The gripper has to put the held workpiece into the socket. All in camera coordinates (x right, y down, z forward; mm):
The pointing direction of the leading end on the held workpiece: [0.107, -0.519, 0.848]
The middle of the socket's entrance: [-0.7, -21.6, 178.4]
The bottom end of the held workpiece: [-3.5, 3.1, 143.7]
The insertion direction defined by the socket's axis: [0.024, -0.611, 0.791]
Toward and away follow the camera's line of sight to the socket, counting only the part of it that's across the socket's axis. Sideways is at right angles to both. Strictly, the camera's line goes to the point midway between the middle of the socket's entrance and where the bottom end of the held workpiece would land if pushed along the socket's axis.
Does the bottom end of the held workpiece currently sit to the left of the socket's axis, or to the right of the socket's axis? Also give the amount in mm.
left, 2 mm

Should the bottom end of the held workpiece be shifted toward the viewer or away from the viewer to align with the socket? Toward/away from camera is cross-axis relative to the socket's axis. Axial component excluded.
away

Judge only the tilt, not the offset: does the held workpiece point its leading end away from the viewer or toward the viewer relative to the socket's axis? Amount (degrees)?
away, 5.9°

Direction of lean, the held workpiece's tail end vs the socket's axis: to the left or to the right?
left
